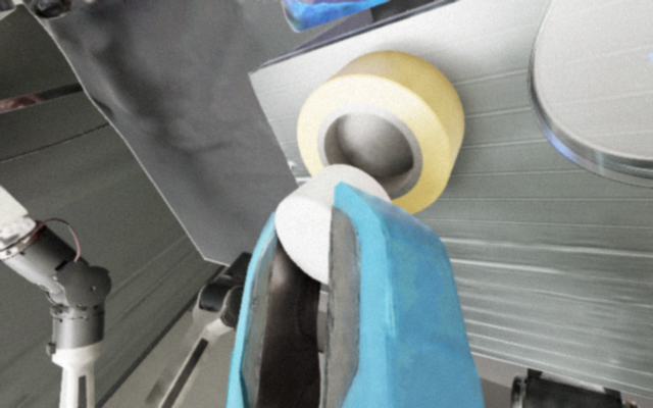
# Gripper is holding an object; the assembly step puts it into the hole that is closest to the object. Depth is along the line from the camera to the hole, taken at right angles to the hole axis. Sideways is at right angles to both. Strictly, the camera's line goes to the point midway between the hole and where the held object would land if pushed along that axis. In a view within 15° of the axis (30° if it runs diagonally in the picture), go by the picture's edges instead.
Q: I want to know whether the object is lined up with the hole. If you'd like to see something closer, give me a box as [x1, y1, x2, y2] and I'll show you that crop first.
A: [210, 120, 450, 360]
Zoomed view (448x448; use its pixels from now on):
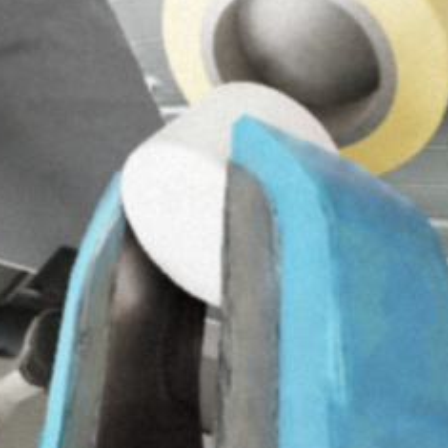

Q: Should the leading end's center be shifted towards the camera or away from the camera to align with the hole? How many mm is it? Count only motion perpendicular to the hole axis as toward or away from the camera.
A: towards, 6.0 mm

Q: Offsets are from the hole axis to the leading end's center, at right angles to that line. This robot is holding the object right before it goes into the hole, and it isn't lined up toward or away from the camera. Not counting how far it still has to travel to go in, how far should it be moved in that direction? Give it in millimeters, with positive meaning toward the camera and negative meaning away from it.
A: +6.0 mm

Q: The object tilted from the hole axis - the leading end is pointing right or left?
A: right

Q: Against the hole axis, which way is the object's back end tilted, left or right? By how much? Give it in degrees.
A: left, 11°
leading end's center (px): [263, 166]
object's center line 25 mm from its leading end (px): [194, 230]
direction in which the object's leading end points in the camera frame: [0.58, -0.48, 0.66]
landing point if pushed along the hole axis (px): [305, 100]
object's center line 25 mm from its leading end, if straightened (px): [211, 248]
